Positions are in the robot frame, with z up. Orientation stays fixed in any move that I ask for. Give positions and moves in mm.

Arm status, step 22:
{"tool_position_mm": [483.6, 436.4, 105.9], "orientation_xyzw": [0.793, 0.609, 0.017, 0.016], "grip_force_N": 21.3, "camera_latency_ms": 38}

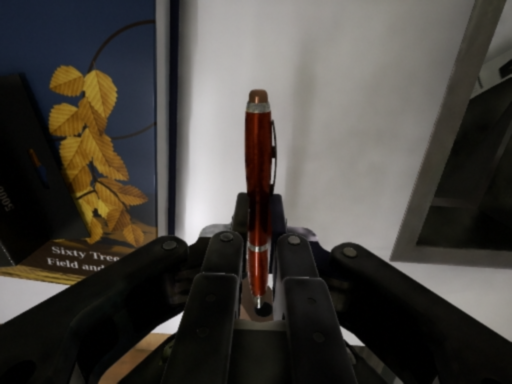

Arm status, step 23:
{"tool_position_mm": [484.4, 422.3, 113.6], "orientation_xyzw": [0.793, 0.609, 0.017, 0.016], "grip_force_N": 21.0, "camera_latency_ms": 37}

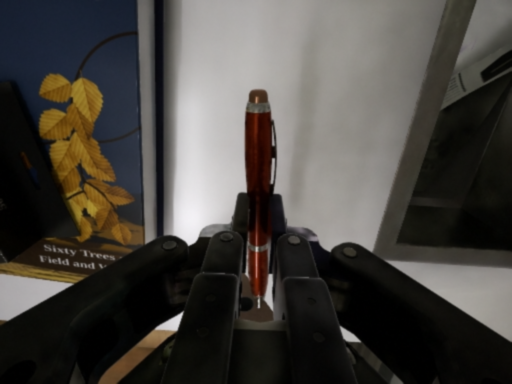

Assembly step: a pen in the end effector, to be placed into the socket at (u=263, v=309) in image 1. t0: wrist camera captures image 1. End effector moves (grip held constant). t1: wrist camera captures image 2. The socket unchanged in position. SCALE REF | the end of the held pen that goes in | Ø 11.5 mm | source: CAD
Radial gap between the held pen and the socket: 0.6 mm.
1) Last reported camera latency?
37 ms
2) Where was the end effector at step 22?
[483.6, 436.4, 105.9]
